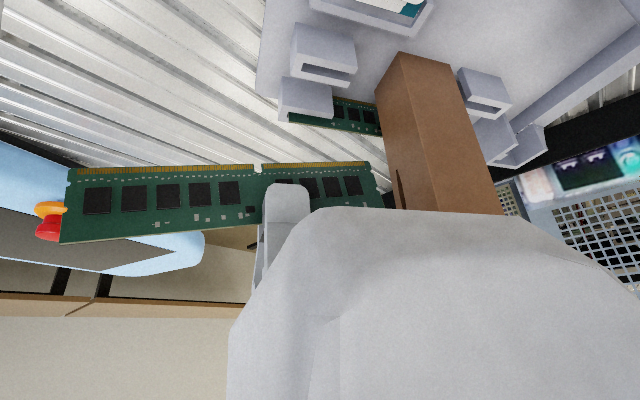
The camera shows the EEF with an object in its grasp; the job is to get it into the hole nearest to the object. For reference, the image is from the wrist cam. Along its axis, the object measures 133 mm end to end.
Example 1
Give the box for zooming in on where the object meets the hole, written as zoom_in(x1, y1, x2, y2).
zoom_in(190, 50, 540, 400)
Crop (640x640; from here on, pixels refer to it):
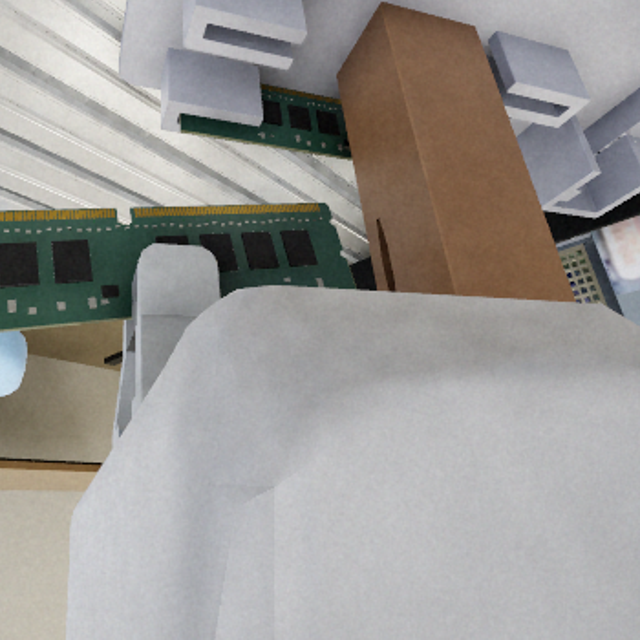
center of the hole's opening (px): (386, 263)
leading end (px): (341, 247)
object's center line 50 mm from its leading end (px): (174, 258)
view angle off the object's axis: 58 degrees
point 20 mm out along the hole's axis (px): (326, 257)
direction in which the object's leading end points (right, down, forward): [0.93, -0.07, 0.36]
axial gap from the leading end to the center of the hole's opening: 15.9 mm
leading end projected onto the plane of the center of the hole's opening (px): (389, 252)

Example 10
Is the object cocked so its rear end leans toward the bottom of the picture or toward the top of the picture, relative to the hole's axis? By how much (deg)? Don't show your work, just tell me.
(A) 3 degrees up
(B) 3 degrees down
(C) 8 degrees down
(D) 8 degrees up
C

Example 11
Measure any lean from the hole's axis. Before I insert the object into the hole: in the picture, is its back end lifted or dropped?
Dropped

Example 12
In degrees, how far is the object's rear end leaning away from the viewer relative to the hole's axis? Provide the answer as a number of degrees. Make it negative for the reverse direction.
-5

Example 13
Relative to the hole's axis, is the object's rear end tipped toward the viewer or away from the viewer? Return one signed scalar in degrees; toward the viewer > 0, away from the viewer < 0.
5
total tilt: 10 degrees
